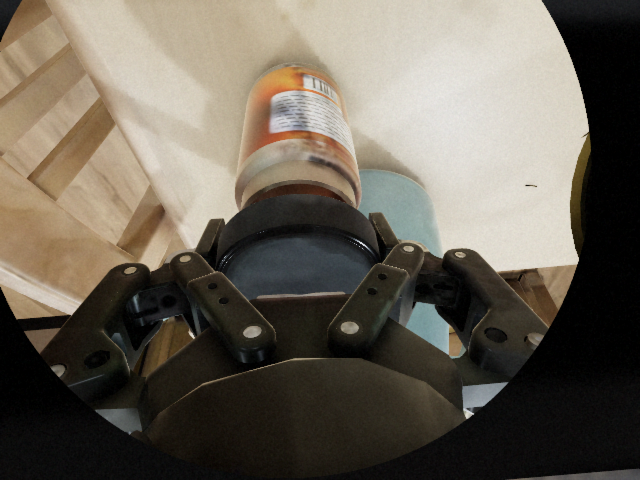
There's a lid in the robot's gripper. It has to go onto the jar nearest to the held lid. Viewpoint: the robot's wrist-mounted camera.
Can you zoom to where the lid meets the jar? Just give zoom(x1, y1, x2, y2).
zoom(230, 40, 520, 330)
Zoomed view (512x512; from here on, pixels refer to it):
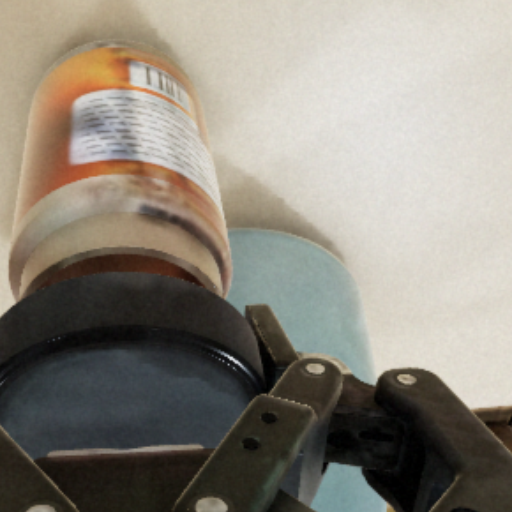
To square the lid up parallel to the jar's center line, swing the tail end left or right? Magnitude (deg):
Left, 1°
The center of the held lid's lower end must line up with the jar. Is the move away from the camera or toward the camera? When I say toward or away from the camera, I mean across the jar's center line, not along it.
Away
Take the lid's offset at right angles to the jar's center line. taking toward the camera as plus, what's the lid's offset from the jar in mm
+15 mm
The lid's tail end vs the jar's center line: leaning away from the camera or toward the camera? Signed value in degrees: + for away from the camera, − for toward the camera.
0
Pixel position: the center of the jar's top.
(122, 326)
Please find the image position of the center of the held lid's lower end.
(121, 373)
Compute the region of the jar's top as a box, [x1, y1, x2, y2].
[15, 245, 226, 390]
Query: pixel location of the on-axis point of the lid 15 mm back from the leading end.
(123, 419)
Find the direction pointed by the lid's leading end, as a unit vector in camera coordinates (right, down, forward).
[-0.07, -0.76, 0.64]
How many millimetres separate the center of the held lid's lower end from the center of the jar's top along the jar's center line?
31 mm
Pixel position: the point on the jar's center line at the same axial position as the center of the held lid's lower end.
(124, 406)
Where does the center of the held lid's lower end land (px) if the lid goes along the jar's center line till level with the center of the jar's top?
(119, 292)
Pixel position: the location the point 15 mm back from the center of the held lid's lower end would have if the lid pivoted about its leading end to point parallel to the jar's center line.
(122, 419)
